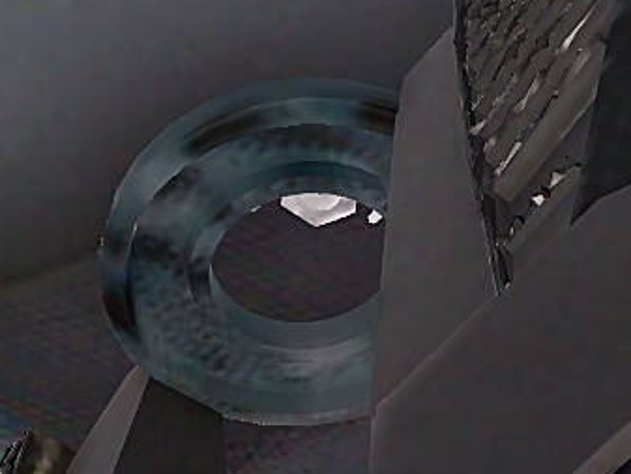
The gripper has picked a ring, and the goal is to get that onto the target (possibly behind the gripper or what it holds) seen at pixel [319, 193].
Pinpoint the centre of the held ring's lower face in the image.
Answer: [305, 248]
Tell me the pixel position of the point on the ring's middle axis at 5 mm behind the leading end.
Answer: [308, 274]
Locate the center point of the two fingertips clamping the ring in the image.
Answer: [303, 214]
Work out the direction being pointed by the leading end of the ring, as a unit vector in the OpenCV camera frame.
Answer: [-0.11, -0.54, 0.84]
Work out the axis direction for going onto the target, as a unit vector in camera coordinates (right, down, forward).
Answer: [0.01, -0.44, 0.90]
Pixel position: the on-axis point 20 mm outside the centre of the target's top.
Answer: [312, 283]
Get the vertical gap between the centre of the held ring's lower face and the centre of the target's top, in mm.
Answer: 4.7 mm
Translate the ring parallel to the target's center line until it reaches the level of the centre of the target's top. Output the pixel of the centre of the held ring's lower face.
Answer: [307, 228]
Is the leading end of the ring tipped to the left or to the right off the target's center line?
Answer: Left
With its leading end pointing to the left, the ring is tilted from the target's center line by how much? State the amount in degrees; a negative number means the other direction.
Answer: +7
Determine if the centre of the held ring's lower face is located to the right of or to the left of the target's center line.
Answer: Left
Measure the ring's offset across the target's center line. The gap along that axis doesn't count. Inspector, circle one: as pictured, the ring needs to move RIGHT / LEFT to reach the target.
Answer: Right
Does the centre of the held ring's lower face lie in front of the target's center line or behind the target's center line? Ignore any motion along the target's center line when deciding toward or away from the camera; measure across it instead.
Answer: Behind
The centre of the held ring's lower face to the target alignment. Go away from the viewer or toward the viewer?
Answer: Toward
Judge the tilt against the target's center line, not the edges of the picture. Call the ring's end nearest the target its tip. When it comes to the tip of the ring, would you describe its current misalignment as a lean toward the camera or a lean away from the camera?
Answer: Toward
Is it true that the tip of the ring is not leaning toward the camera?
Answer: No
